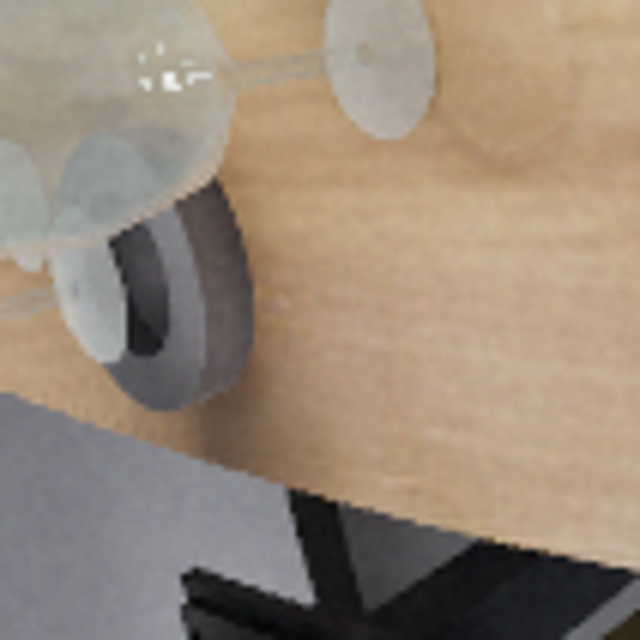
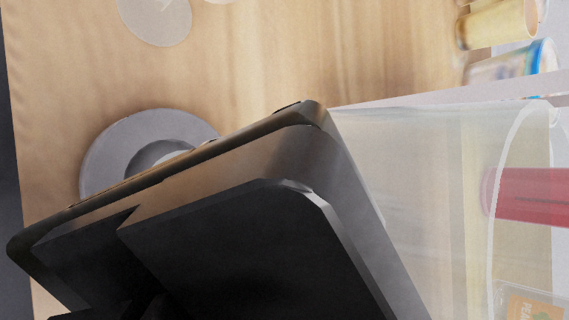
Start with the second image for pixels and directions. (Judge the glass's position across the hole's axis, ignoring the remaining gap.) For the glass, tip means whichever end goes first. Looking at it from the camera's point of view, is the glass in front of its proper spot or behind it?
behind
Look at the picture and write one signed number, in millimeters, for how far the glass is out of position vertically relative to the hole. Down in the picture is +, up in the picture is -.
+5.2 mm
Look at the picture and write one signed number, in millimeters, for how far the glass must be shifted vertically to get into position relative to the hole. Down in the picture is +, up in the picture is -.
-5.2 mm
